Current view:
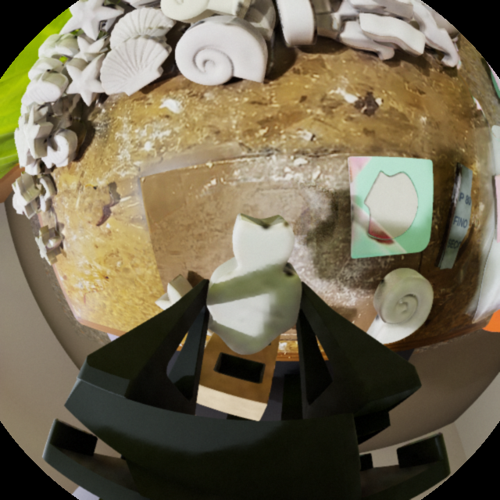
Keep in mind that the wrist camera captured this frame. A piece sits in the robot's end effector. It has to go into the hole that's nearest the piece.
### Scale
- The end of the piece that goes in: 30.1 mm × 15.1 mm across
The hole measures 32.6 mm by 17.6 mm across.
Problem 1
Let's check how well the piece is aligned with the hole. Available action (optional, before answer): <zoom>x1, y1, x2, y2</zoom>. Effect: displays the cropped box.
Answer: <zoom>80, 190, 360, 470</zoom>
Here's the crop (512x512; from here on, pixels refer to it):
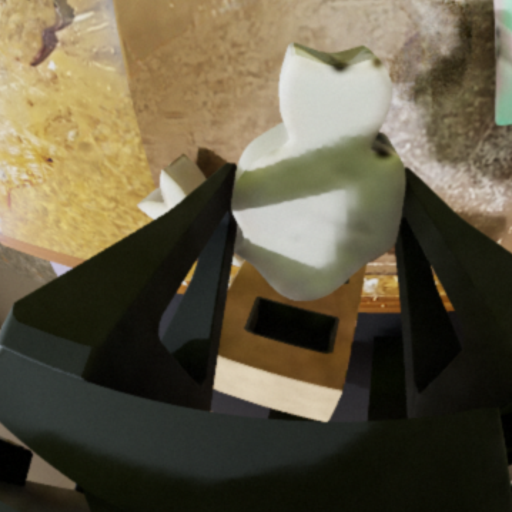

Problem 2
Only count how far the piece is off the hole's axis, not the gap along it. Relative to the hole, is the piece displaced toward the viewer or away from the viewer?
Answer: Toward the viewer

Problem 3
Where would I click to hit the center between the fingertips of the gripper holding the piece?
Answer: (317, 181)

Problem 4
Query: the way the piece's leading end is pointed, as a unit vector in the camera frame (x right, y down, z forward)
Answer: [-0.14, 0.91, 0.38]

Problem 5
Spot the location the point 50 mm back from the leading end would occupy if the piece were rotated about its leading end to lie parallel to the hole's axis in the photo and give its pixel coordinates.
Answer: (319, 163)

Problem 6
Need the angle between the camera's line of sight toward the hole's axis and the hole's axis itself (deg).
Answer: 35°

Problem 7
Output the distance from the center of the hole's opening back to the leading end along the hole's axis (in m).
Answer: 0.0261 m

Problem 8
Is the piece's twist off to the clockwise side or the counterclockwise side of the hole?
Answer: counterclockwise

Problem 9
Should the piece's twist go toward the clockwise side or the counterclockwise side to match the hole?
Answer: clockwise

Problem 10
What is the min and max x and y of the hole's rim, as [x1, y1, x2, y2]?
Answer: [245, 298, 336, 352]

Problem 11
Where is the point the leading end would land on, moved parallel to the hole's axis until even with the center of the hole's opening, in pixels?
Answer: (291, 328)

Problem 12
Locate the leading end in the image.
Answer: (298, 286)

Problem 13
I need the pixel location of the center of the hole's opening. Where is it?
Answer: (292, 324)

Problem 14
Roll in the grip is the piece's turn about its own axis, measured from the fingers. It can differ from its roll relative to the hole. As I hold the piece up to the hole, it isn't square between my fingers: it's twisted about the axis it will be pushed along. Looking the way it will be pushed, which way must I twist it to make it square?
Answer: Clockwise

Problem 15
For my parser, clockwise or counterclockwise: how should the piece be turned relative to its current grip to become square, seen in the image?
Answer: clockwise

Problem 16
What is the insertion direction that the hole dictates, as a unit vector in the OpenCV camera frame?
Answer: [-0.13, 0.92, 0.38]

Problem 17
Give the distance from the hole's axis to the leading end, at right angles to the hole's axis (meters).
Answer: 0.0016 m
